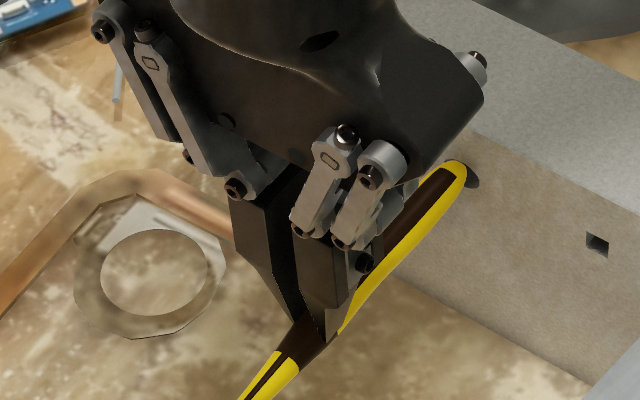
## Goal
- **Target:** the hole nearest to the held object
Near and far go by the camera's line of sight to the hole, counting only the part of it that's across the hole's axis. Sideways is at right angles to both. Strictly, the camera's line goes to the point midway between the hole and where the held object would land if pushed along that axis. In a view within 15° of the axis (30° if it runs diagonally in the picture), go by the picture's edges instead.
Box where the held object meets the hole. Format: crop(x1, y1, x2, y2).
crop(350, 100, 500, 250)
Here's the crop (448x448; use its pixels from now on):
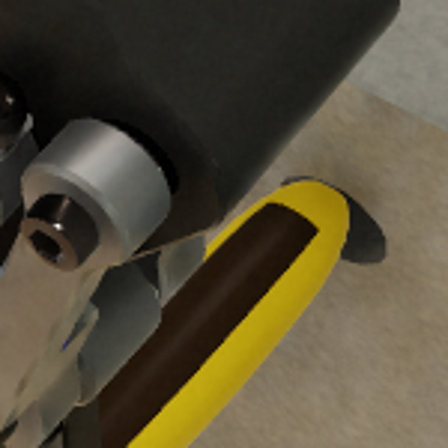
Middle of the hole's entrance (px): (333, 220)
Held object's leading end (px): (330, 193)
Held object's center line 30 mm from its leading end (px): (141, 407)
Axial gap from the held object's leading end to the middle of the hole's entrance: 0.9 mm
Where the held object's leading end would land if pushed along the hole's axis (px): (335, 187)
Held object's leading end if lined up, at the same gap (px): (328, 226)
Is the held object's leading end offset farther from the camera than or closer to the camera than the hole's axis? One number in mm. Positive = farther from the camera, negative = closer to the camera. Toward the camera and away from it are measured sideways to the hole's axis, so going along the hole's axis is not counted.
-4.7
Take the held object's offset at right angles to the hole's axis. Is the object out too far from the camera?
No
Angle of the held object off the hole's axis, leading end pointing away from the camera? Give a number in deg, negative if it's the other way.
-1
